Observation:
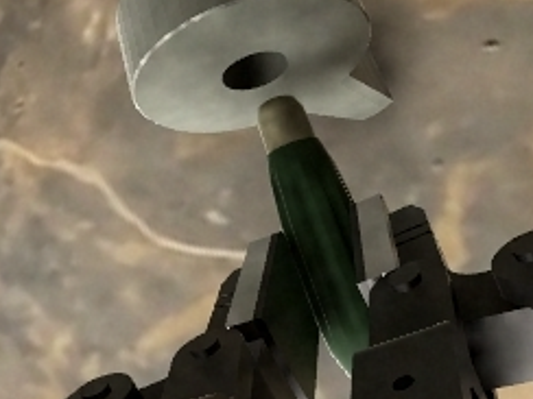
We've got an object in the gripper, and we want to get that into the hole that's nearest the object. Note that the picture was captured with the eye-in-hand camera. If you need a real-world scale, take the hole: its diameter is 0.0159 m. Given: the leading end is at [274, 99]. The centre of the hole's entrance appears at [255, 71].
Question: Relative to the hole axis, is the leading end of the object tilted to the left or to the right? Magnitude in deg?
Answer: 0°
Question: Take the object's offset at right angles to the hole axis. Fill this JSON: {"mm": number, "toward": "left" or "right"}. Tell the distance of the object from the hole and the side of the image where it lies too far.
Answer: {"mm": 2.0, "toward": "right"}
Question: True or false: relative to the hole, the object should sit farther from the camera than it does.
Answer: False
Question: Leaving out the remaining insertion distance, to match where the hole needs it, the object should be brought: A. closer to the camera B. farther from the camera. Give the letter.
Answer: A
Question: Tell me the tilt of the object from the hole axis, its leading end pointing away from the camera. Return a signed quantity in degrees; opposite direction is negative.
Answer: -7
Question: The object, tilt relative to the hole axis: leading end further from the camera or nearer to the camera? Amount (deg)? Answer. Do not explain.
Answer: 7° nearer
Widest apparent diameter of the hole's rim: 69 px
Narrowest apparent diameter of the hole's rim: 34 px
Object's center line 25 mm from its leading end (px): [312, 200]
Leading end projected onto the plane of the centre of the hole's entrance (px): [265, 72]
